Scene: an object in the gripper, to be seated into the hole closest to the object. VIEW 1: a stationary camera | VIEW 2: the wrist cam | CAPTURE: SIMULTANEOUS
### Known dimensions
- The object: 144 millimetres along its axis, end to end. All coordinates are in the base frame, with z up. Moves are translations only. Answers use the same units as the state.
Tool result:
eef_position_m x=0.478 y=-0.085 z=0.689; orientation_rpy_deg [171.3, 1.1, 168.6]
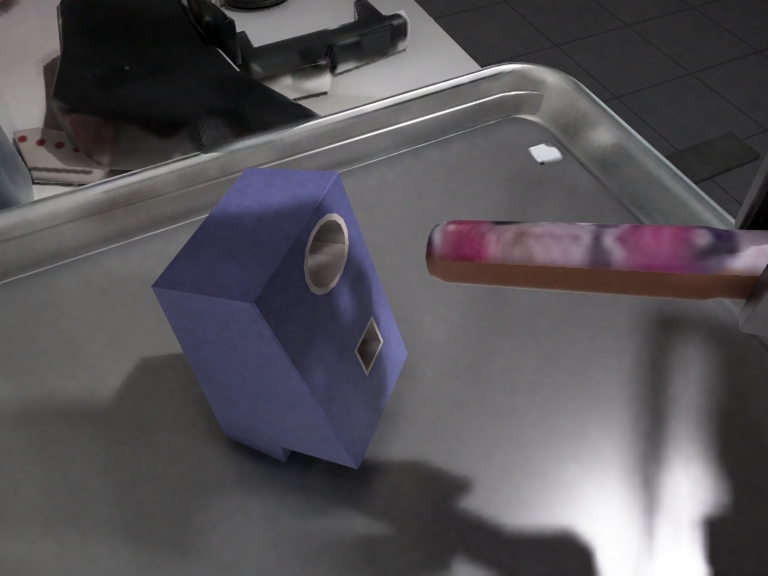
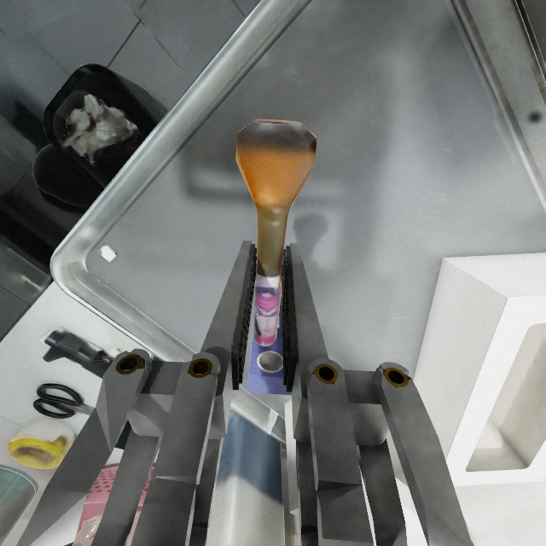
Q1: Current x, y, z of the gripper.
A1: x=0.478 y=-0.085 z=0.689
